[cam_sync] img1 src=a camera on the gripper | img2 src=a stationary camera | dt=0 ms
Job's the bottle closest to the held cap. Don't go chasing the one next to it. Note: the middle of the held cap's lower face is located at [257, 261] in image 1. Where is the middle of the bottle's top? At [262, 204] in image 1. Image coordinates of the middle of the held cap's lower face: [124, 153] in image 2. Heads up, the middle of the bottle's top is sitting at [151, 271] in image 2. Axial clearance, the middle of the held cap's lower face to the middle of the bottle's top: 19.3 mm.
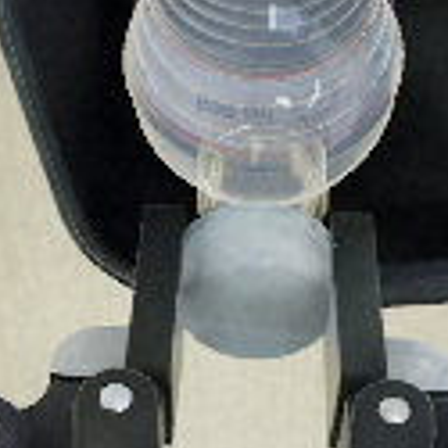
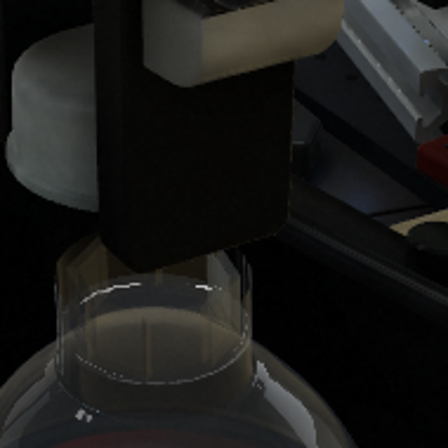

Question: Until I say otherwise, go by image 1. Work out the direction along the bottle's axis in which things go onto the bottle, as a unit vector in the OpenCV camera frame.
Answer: [-0.03, -0.74, 0.67]

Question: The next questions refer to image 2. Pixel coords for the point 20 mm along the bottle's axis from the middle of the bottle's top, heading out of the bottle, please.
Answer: [147, 137]

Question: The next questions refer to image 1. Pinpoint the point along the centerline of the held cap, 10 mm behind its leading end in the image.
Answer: [256, 303]

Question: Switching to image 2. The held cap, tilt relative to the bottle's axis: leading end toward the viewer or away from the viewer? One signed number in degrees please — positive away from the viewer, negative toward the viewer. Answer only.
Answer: 0

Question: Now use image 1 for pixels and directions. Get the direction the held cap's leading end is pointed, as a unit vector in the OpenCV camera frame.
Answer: [-0.02, -0.75, 0.66]

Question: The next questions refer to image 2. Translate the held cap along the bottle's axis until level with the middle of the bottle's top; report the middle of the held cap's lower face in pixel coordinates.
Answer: [129, 283]

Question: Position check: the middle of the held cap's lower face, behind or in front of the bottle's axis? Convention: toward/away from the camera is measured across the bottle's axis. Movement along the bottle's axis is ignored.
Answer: in front

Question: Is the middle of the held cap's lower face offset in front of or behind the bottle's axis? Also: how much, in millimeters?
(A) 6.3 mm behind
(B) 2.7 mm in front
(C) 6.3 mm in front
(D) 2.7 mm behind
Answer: B

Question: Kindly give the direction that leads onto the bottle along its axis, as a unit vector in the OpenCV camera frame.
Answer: [0.11, 0.89, 0.44]

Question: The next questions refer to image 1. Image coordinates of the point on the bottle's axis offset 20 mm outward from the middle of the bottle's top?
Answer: [261, 279]

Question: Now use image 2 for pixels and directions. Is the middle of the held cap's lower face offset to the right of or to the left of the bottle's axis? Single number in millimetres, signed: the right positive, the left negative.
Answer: -2.9

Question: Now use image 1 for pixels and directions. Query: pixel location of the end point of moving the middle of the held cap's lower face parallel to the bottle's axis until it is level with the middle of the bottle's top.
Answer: [258, 189]

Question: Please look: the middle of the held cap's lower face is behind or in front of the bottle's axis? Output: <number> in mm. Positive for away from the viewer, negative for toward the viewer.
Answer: -3.9
